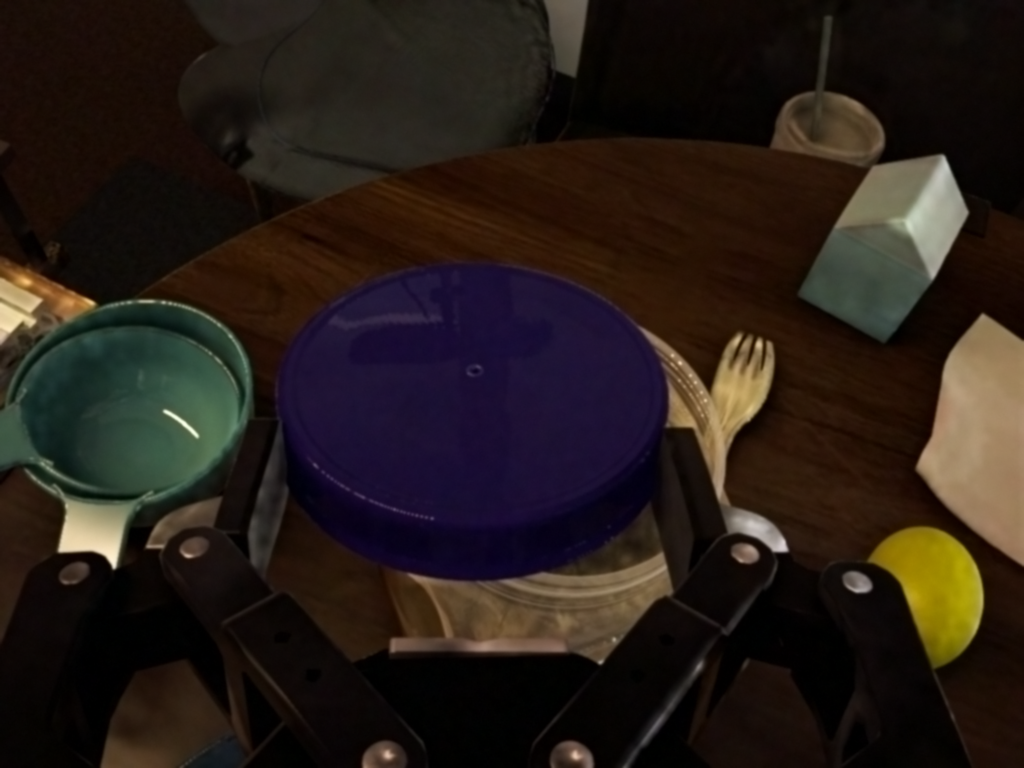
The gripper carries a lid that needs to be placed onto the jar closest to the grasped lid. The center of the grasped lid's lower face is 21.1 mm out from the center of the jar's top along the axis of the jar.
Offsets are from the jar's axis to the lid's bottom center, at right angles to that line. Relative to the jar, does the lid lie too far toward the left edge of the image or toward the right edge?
It lies too far toward the left edge.

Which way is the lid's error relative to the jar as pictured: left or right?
Left

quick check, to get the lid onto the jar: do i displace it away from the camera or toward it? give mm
away from the camera, 13.9 mm

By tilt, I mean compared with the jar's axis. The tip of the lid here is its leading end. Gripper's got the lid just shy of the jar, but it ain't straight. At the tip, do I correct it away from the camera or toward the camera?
Away

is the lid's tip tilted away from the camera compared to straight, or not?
no

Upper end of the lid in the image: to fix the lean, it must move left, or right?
right

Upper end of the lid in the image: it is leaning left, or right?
left

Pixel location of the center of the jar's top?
(568, 432)

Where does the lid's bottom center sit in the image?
(473, 422)

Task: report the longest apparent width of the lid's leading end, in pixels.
389

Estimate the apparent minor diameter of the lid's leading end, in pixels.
276

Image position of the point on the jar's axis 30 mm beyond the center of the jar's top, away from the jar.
(584, 374)

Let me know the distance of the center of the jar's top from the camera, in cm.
24.9 cm

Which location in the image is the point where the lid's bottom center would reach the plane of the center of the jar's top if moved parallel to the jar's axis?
(470, 460)

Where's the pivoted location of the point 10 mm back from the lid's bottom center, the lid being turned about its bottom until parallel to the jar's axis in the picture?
(475, 402)

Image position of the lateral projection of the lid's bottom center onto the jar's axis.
(579, 393)
